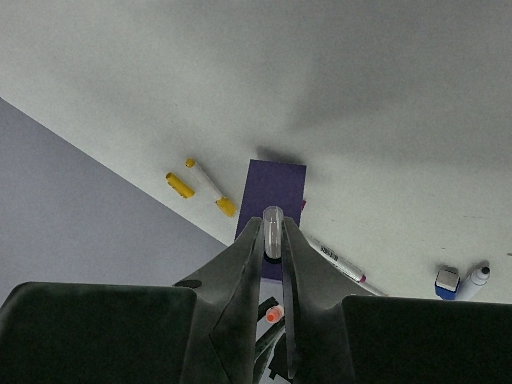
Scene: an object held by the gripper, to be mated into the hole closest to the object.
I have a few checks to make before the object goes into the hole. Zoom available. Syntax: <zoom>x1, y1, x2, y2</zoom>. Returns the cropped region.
<zoom>240, 200, 340, 300</zoom>
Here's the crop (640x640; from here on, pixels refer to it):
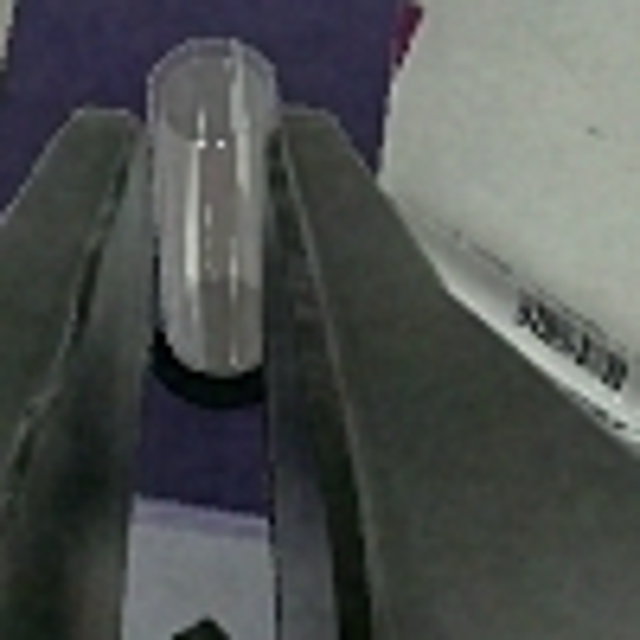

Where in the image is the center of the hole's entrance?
(223, 325)

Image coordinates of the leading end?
(222, 321)

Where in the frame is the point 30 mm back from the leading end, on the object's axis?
(213, 126)

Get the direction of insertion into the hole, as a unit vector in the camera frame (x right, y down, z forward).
[0.07, 0.38, 0.92]

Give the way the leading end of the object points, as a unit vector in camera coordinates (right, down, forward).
[0.07, 0.62, 0.78]

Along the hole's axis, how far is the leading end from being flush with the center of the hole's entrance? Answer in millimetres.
Can't tell exactly from nearly end-on: probably 0 to 9 mm. A side view would help.

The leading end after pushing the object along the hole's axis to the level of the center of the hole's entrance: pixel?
(222, 325)

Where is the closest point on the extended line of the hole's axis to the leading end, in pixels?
(222, 321)

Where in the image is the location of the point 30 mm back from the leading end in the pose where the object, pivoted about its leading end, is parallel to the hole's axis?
(214, 232)

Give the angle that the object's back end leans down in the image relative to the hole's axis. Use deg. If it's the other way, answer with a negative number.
-16

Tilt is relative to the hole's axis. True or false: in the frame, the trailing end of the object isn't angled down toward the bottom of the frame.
True
